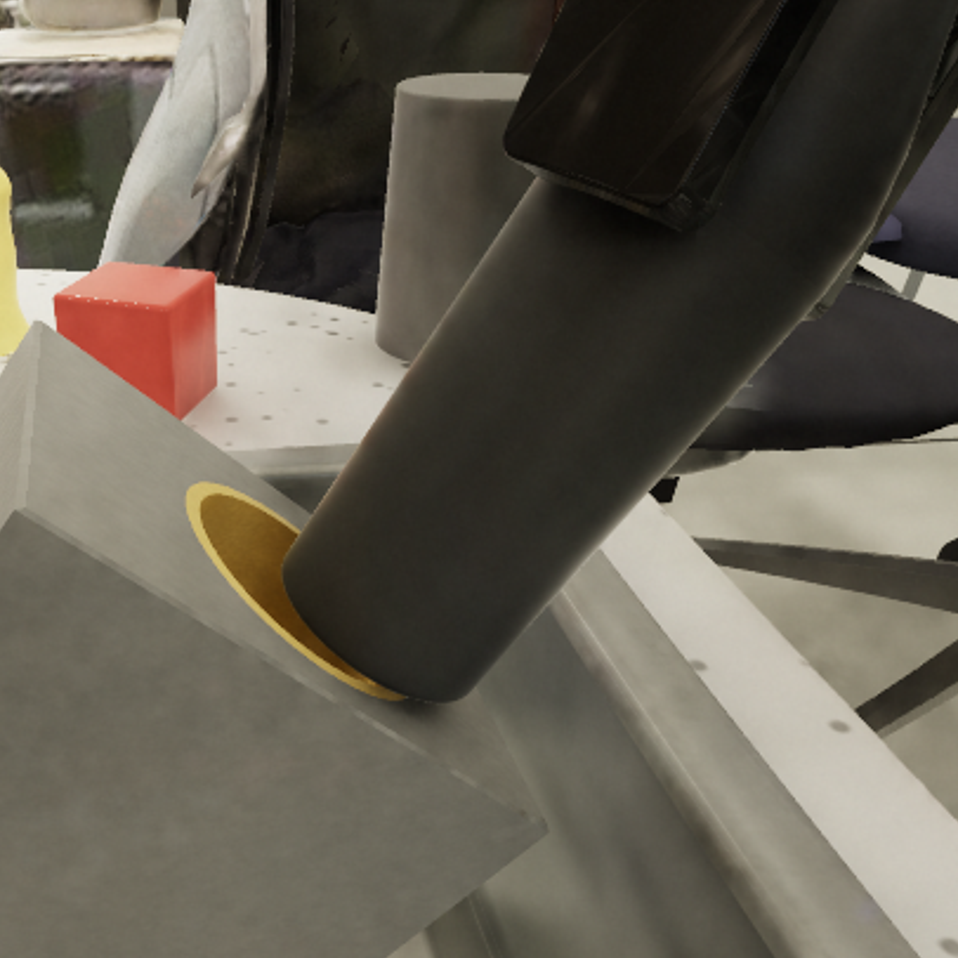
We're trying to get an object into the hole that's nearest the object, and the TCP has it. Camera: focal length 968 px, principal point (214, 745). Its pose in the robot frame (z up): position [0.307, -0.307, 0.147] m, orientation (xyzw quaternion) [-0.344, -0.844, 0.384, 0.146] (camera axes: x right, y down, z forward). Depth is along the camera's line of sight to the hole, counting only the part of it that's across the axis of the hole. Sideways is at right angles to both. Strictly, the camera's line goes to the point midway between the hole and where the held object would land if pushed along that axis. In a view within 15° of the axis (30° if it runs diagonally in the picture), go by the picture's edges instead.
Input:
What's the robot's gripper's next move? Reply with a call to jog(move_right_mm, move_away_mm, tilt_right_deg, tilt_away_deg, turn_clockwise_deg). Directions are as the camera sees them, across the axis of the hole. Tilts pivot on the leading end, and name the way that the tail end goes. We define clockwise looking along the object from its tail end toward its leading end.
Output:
jog(-11.0, 0.1, 7, 8, 0)
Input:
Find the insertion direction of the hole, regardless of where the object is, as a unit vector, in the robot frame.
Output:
[0.51, -0.38, -0.77]
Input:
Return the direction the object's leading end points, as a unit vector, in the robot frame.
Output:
[0.36, -0.33, -0.87]
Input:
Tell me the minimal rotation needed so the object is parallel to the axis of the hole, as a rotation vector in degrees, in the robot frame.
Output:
[-4, -9, 2]
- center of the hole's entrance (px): (305, 587)
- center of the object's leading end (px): (375, 625)
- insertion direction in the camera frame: [-0.62, 0.64, 0.46]
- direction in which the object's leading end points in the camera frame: [-0.47, 0.67, 0.58]
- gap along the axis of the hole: 3.1 mm
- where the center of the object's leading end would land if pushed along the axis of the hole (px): (360, 640)
